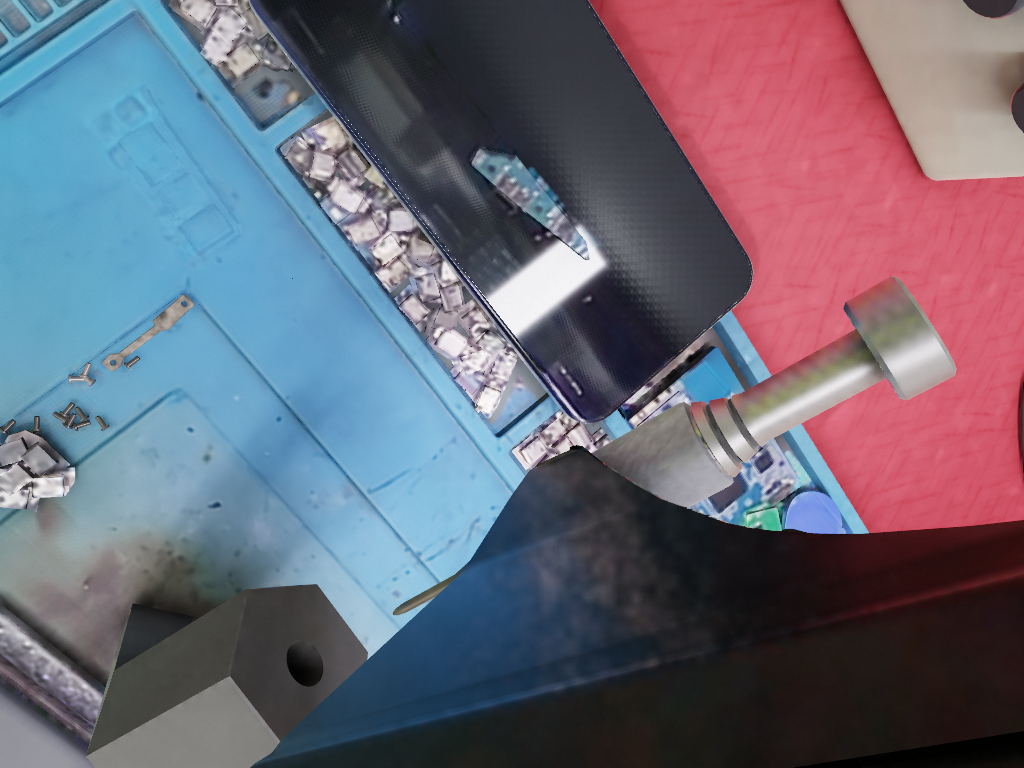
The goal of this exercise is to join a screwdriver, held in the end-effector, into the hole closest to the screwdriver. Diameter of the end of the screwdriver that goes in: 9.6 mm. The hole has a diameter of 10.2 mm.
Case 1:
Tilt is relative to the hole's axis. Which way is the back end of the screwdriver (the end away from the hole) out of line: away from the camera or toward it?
Away from the camera

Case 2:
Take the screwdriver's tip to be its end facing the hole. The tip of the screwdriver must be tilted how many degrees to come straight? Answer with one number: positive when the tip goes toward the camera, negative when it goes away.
-5°

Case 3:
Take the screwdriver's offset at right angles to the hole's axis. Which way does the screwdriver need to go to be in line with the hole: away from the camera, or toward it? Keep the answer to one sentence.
It needs to go away from the camera.

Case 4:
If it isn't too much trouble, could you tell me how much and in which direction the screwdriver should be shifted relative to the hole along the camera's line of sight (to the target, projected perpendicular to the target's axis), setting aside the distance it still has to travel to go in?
5 mm away from the camera
